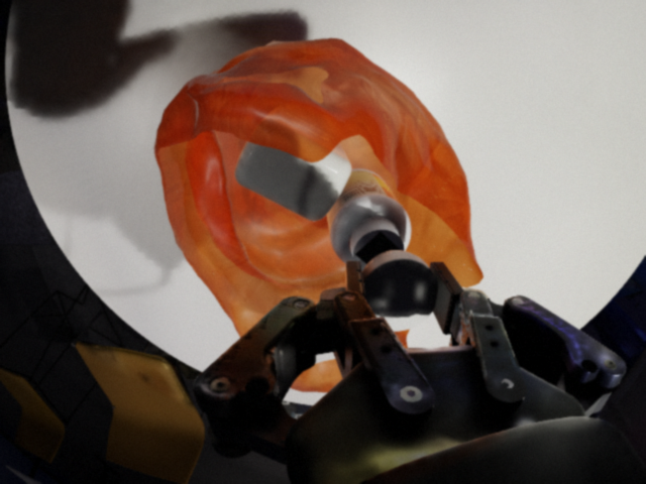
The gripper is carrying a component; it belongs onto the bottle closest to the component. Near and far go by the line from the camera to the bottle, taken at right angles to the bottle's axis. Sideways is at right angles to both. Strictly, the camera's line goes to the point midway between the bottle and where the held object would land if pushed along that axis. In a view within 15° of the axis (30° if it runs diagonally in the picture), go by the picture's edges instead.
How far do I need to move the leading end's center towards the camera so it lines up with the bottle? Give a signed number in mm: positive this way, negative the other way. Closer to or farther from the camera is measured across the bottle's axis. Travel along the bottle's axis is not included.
-0.1
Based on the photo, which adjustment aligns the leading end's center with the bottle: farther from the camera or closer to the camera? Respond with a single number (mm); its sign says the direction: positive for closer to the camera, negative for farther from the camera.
-0.1
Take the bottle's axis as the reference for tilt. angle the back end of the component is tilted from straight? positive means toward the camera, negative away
+12.3°
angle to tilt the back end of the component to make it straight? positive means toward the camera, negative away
-12.3°
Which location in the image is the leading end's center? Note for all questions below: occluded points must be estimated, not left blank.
(394, 282)
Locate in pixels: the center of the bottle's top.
(379, 253)
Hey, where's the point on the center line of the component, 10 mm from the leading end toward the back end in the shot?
(397, 291)
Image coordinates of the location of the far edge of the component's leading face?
(404, 310)
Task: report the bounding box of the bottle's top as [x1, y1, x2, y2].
[352, 229, 404, 275]
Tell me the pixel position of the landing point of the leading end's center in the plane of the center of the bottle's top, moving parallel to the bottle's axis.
(381, 252)
